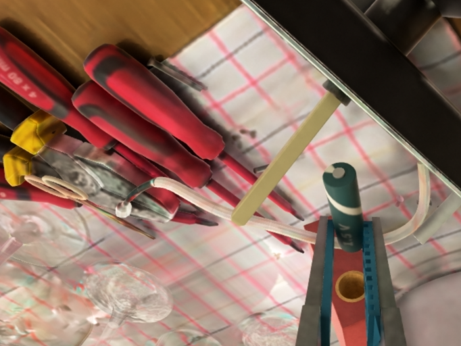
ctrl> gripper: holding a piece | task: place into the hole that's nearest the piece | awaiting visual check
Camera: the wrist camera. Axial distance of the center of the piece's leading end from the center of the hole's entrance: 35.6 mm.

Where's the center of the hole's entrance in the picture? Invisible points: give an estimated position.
(352, 285)
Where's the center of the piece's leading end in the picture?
(352, 239)
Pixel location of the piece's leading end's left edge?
(338, 242)
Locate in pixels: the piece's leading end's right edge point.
(366, 236)
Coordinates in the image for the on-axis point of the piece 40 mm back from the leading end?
(341, 184)
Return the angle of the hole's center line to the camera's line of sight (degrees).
37°
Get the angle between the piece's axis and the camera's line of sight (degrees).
32°
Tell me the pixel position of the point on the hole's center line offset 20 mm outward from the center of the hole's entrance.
(347, 259)
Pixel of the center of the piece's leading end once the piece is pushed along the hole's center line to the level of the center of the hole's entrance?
(360, 289)
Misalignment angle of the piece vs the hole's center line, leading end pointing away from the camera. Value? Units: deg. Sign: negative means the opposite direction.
10
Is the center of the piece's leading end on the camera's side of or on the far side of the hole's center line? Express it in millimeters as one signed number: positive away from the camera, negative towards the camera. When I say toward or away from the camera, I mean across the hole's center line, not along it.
-2.9
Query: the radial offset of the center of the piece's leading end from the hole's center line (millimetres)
4.8 mm
